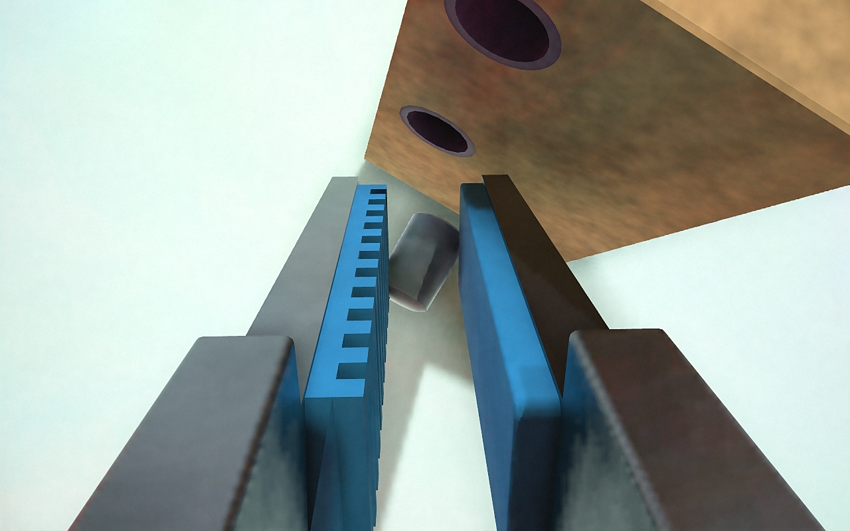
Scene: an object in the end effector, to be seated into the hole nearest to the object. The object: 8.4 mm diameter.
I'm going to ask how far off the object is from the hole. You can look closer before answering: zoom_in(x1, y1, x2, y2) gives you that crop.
zoom_in(310, 30, 620, 340)
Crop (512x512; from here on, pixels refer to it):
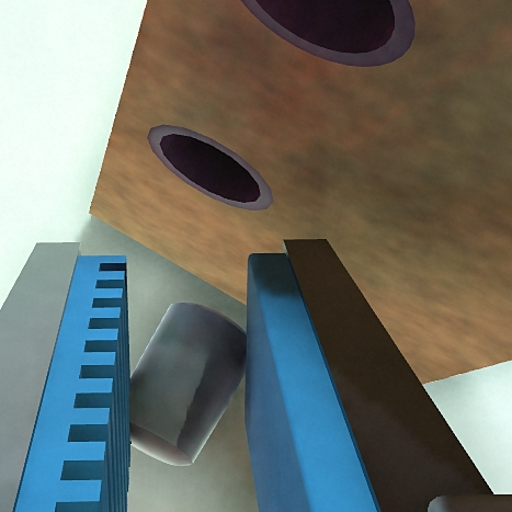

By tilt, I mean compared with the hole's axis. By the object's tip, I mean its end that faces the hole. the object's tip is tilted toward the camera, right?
no

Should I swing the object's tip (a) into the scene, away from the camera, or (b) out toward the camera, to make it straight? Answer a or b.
b

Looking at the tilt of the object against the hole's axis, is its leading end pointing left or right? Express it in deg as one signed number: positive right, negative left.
-0.3

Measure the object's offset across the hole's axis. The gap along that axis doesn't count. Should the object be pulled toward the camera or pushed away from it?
pulled

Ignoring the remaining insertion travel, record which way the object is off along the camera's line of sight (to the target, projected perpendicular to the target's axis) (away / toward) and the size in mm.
Away, 2.2 mm

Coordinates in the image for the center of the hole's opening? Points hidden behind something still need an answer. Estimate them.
(209, 169)

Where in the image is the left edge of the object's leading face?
(171, 300)

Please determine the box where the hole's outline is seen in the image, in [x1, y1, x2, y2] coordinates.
[160, 134, 260, 202]

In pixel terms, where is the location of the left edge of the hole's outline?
(159, 140)

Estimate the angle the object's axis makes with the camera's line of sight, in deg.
72.3°

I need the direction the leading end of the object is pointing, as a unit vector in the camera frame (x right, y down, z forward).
[0.46, -0.85, 0.24]

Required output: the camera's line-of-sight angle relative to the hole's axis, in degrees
69.1°

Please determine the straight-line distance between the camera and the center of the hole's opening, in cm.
9.1 cm

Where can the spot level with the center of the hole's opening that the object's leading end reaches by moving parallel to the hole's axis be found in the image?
(274, 216)
